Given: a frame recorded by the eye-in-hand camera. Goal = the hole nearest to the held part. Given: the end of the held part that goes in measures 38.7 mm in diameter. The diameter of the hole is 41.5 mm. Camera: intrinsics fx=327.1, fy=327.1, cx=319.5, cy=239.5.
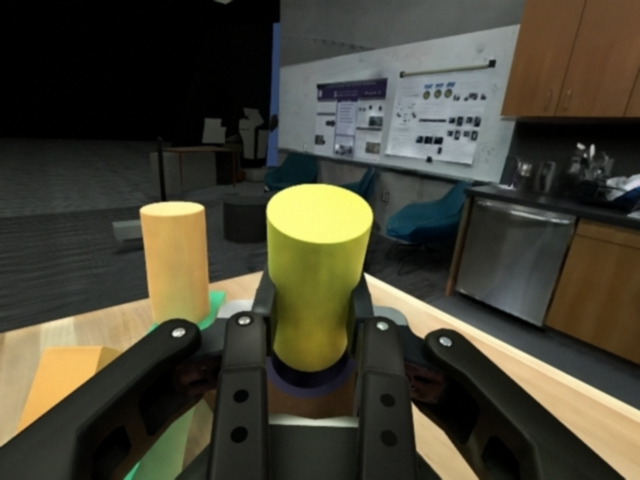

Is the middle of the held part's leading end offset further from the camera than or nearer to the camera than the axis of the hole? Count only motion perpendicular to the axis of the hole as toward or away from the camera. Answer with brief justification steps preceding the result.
Leading end at x=310, y=335, hole at x=310, y=347
Gap along the axis ≈ 6.7 mm
Pushed straight in, it lands at x=311, y=343
Its miss has a component of 4.2 px further from the camera
Scale that way ≈ 1.72 px/mm
Offset = 4.2 / 1.72 = 2.4 mm
Final answer: Further

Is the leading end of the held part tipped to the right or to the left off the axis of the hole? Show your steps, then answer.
Leading end at x=310, y=335
50 mm back along its center line: x=316, y=262
If it were straight, that would be at x=299, y=263
The difference has a component of 17.5 px to the right
At about 2.48 px/mm, that's 17.5 / 2.48 = 7.1 mm
Its tail end leans asin(7.1 / 50) = 8° that way, so its leading end points to the left
Final answer: Left
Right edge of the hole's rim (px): x=350, y=340
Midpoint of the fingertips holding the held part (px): x=313, y=279
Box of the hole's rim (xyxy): [270, 314, 350, 388]
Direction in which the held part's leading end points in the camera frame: [-0.07, 0.78, 0.62]
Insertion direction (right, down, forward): [0.07, 0.77, 0.63]
